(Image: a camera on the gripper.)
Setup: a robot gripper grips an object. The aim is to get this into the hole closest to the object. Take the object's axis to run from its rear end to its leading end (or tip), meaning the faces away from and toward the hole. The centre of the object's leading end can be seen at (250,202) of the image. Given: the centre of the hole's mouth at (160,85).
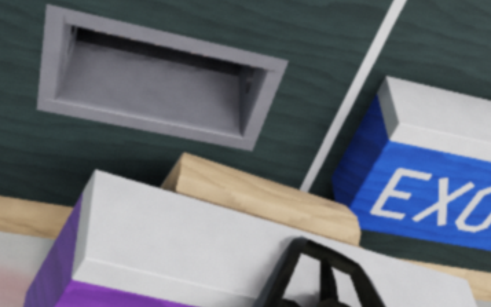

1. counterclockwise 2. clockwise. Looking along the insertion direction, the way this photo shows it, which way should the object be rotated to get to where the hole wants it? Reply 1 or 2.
1
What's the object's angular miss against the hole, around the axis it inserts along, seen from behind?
13 degrees clockwise
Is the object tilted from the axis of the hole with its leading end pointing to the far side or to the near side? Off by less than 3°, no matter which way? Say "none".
none
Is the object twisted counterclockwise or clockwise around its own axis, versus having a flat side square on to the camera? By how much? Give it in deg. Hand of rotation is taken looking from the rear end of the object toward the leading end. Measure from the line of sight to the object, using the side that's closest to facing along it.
clockwise, 33°
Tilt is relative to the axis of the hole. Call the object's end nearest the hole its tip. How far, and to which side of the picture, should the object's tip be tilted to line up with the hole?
3° to the right
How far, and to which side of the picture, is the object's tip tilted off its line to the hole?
3° to the left
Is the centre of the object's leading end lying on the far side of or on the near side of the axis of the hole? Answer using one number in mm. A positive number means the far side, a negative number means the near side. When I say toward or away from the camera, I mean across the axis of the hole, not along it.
8.9
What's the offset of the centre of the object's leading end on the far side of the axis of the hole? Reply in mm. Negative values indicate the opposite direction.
8.9
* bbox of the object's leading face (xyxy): [147, 148, 348, 247]
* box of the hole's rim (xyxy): [56, 24, 265, 136]
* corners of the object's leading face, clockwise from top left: (182,148), (348,203), (307,247), (147,201)
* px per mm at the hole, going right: 4.6
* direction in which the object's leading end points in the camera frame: [-0.12, -0.70, 0.70]
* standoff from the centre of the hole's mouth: 25.7 mm
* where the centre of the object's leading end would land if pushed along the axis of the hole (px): (248,119)
